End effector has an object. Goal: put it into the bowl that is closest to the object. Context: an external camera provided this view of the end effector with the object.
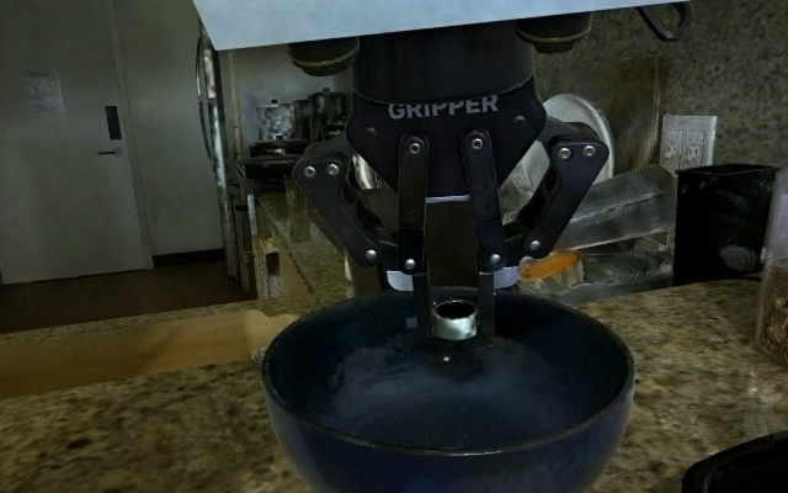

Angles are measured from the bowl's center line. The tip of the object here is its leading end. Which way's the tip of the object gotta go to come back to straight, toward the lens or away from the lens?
Toward
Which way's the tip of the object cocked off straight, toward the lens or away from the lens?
Away
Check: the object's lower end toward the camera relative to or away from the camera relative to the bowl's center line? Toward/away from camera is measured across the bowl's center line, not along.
away
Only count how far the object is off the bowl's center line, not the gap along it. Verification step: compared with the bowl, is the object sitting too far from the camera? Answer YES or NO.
YES
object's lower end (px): (456, 328)
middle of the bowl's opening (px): (442, 343)
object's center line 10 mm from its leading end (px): (455, 311)
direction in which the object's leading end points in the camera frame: [0.09, 0.94, 0.34]
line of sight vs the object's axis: 61.6°
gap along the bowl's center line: 3.5 mm
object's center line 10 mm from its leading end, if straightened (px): (456, 310)
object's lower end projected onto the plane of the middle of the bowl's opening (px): (456, 335)
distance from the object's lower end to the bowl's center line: 12.0 mm
